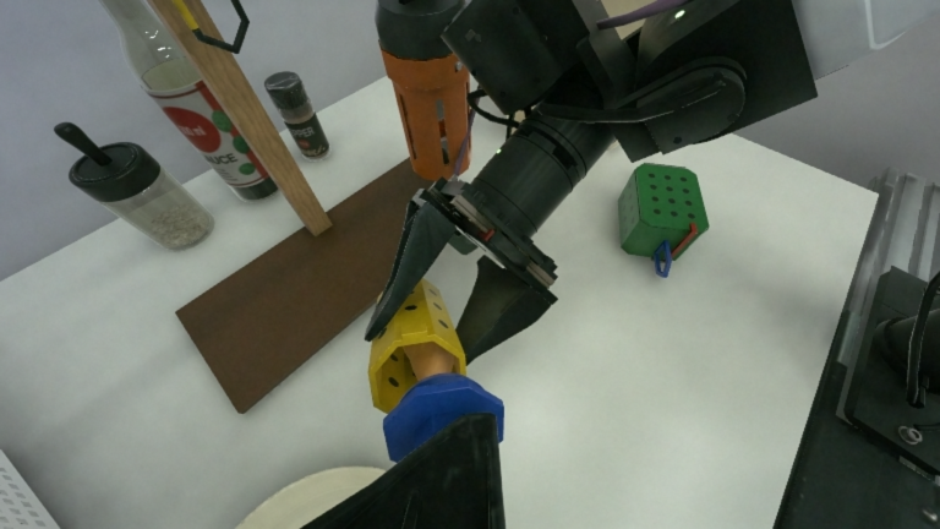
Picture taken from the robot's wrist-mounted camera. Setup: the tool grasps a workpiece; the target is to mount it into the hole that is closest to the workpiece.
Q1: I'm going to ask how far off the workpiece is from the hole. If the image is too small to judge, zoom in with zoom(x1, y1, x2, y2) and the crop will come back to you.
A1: zoom(320, 280, 510, 470)
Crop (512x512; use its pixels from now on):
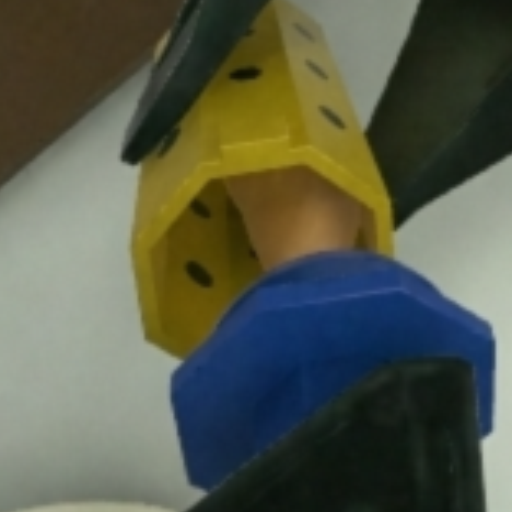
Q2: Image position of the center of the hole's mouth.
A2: (269, 271)
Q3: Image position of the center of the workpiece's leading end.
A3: (331, 331)
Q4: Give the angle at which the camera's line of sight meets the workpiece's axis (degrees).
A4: 49
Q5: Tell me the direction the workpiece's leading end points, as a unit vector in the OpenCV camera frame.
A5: [-0.17, -0.43, 0.89]
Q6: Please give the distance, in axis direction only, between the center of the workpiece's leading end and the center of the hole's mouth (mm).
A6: 20.0
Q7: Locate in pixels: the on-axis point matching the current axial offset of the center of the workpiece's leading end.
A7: (278, 346)
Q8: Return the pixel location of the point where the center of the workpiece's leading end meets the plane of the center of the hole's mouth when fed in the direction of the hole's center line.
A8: (315, 258)
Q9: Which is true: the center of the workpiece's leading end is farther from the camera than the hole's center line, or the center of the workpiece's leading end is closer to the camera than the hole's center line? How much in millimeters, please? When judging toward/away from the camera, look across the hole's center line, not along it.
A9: 0.3 mm closer
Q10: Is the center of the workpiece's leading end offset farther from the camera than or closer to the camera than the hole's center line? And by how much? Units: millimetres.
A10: 0.3 mm closer
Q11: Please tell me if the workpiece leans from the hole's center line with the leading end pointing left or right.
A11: right
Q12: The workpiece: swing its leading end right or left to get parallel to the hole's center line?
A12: left
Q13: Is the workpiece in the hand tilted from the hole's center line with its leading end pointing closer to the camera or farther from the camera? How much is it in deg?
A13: 10° closer
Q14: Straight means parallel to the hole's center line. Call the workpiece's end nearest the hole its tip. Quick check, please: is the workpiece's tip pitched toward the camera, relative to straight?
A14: Yes
